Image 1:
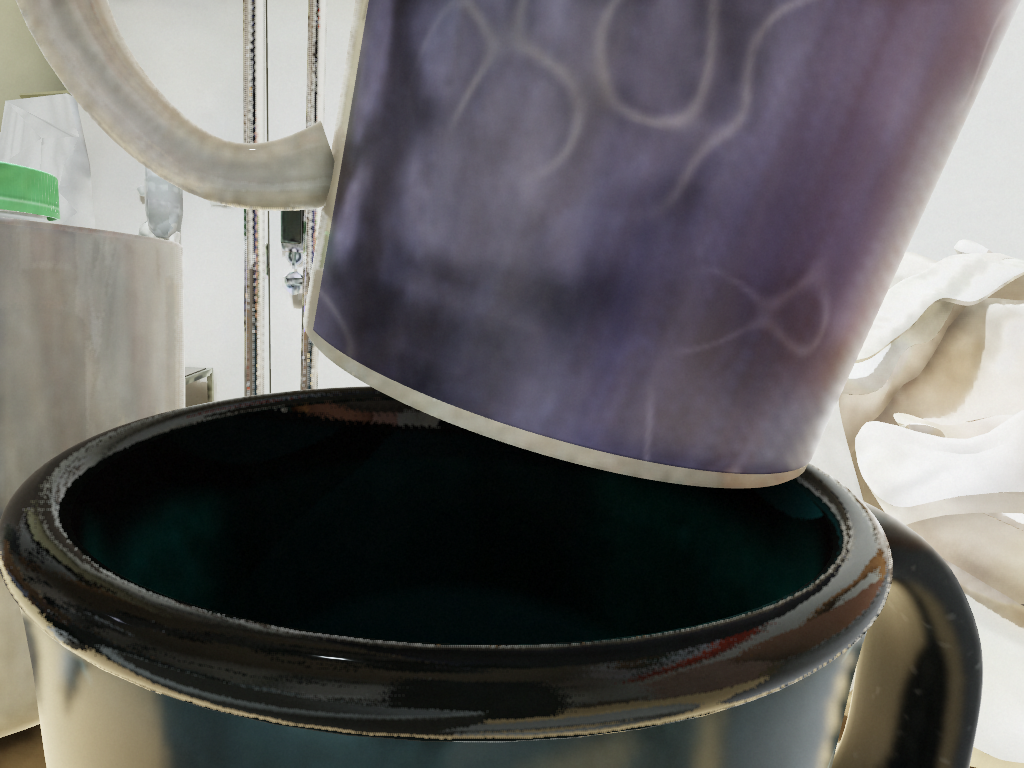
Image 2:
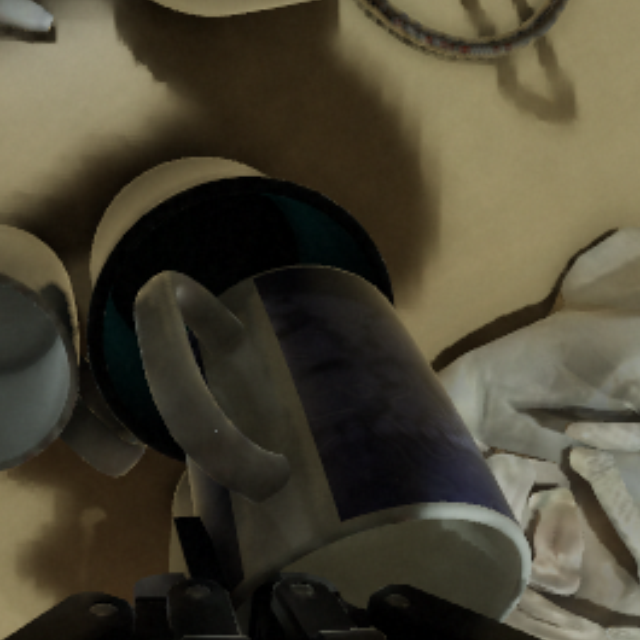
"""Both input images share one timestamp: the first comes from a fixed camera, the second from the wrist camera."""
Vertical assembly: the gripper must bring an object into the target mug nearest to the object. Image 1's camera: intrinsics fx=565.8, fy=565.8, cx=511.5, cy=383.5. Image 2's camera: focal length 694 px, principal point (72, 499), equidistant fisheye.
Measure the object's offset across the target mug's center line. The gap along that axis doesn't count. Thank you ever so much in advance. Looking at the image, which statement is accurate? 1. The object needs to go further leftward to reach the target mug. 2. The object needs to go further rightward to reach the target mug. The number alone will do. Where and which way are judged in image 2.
1
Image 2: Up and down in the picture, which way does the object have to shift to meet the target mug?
Up
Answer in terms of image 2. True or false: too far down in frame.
True
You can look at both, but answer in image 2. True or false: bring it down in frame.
False
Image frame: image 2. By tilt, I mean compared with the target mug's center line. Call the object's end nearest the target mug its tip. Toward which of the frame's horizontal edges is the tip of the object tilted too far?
Toward the top edge
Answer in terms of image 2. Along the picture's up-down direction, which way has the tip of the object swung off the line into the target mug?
Upward
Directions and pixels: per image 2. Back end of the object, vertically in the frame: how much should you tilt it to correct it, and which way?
13°, up
